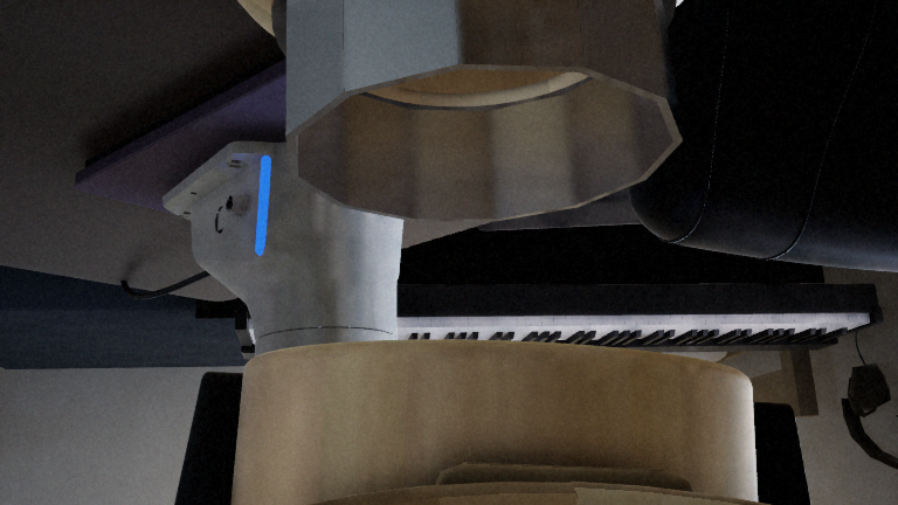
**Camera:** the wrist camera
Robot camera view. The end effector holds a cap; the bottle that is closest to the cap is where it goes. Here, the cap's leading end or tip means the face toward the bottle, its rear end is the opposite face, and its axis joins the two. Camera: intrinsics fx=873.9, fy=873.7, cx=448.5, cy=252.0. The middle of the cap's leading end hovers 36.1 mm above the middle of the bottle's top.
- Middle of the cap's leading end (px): (493, 376)
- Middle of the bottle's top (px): (482, 158)
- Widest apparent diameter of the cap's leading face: 507 px
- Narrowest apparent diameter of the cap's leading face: 60 px
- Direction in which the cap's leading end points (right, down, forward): [0.04, -0.97, 0.25]
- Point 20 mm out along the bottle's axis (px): (489, 277)
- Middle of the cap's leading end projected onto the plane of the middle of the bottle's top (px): (480, 144)
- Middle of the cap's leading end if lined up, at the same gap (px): (495, 381)
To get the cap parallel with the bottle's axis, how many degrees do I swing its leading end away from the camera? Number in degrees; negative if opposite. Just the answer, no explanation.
2
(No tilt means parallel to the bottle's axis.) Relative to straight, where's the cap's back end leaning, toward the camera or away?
It's leaning away from the camera.
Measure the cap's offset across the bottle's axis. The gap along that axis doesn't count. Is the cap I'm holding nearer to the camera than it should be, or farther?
It's nearer than it should be.
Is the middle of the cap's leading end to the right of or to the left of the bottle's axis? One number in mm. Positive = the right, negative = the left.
-0.2
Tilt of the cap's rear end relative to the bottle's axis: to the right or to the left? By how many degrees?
Left, 5 degrees
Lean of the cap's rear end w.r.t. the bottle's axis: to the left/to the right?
Left
